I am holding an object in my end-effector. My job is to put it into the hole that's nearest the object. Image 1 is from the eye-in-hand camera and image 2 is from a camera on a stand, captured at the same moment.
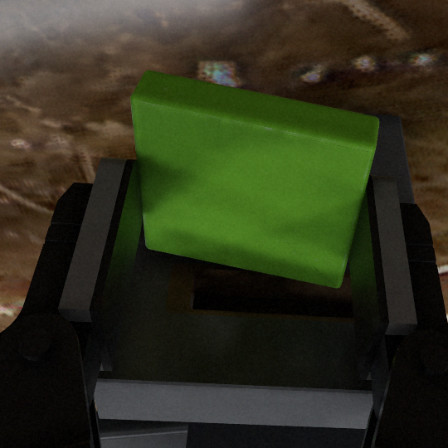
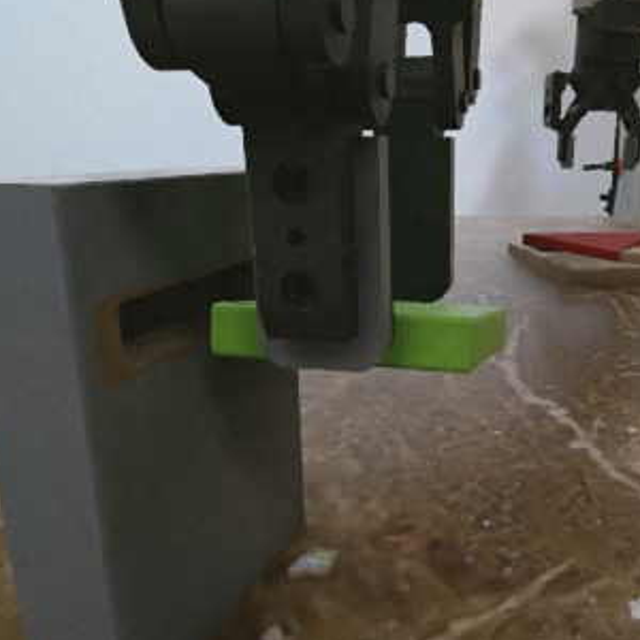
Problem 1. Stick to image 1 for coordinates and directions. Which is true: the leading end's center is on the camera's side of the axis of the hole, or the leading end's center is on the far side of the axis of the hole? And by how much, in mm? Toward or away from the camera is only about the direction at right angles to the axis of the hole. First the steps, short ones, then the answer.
Image 1: leading end at [246, 254], hole at [294, 294]
Image 2: leading end at [267, 321], hole at [203, 305]
Let g be the gap along the axis, d the offset away from image 1's camera, and s the offset to the right in image 1
s ≈ -13.1 mm
In image 1 it looks 7.0 mm out along the axis: 0.56 g + 0.83 d + 0.06 s = 7.0
In image 2 it looks 13.3 mm out along the axis: 0.86 g + 0.08 d - 0.5 s = 13.3
Solving: g = 7.4 mm, d = 4.4 mm
So: Far side, 4.4 mm
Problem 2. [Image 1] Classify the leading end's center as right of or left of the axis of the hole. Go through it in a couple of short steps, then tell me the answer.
Leading end at [246, 254], hole at [294, 294]
Gap along the axis ≈ 7.4 mm
Pushed straight in, it lands at [244, 272]
Its miss has a component of 52.1 px left
Scale that way ≈ 3.96 px/mm
Offset = 52.1 / 3.96 = 13.2 mm
So: Left
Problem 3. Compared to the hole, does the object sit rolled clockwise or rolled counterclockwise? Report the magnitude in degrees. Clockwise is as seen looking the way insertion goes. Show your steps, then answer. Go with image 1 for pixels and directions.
Across its leading end, its midline runs from [151, 234] to [342, 274]
Matched to the hole, that would run from [146, 248] to [343, 260]
So it's rolled about 10° clockwise
So: Clockwise, 10°
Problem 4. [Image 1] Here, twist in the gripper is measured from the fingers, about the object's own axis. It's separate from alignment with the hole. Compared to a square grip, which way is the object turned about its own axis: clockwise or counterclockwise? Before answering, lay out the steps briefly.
Across its leading end, its midline runs from [151, 234] to [342, 274]
Square in the fingers, that would run from [146, 249] to [343, 260]
So it's rolled about 10° clockwise
So: Clockwise
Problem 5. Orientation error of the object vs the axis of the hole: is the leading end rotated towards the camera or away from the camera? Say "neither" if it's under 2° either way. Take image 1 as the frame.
neither
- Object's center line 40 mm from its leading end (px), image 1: [256, 137]
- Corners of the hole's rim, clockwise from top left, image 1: [194, 268], [390, 280], [395, 320], [189, 309]
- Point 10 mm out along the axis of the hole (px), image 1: [298, 270]
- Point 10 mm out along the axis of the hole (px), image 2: [249, 309]
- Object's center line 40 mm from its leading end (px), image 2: [450, 333]
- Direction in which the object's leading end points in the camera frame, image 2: [-0.97, -0.07, 0.22]
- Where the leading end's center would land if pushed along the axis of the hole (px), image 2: [236, 319]
